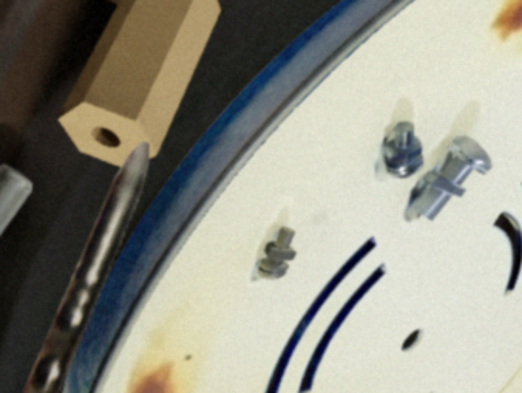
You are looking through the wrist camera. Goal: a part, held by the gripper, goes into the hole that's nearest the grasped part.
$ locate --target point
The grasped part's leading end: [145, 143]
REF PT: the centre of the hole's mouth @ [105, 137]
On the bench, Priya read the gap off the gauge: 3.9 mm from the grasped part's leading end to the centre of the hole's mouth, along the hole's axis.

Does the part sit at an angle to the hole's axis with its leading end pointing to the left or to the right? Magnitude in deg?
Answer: left, 1°

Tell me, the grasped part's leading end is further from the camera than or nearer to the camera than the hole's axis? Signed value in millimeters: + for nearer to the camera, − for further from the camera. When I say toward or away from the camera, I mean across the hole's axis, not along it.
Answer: 9.4

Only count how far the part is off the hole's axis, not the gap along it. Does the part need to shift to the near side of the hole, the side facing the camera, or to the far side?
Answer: far

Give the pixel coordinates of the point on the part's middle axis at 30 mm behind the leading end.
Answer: [60, 338]

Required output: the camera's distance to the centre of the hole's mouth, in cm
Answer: 9.9 cm

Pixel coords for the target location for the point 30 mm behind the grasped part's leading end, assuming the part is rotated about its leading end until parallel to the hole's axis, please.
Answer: [57, 336]

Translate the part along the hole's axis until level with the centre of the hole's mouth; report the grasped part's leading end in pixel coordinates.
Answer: [155, 122]
